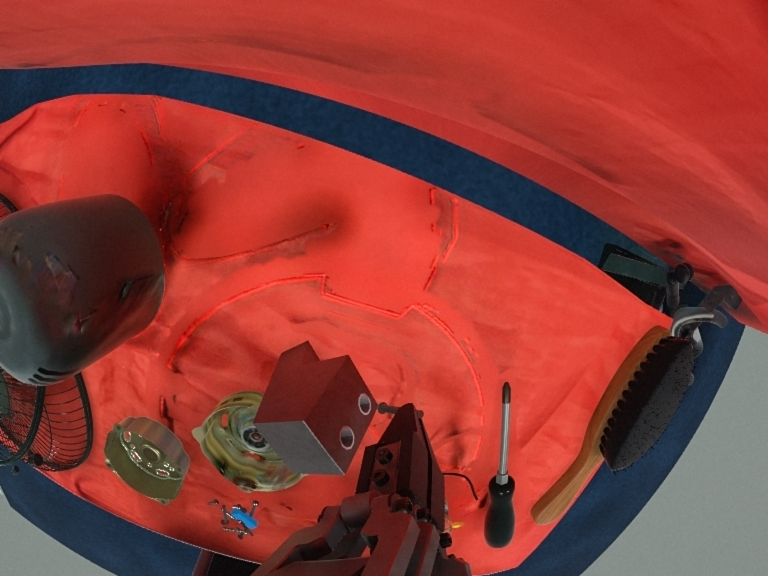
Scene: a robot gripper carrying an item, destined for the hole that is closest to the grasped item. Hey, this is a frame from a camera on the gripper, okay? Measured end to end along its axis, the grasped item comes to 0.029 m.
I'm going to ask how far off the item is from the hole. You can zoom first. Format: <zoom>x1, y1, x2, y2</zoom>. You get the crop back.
<zoom>320, 350, 420, 450</zoom>
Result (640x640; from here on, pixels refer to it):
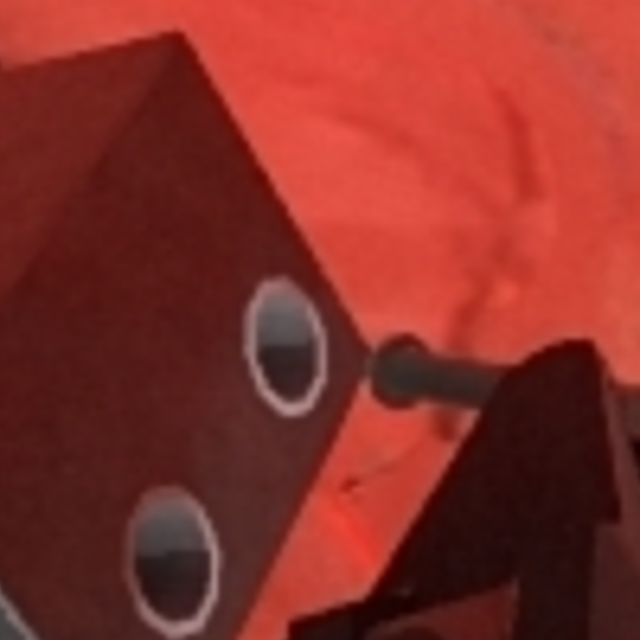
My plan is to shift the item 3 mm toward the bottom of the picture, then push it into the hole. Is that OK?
Not yet. That move goes the wrong way. Tilt the item's rear end 11 degrees toward the top of the picture and 21 degrees further from the camera, pivoting on its leading end. Shift the item 3 mm toward the top of the picture. Then push it straight in.
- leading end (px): (385, 369)
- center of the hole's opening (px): (286, 346)
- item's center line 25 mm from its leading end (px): (607, 406)
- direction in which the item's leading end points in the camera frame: [-0.64, 0.15, 0.75]
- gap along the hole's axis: 9 mm
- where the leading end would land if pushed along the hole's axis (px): (291, 381)
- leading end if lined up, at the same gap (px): (380, 333)
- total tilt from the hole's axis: 23 degrees
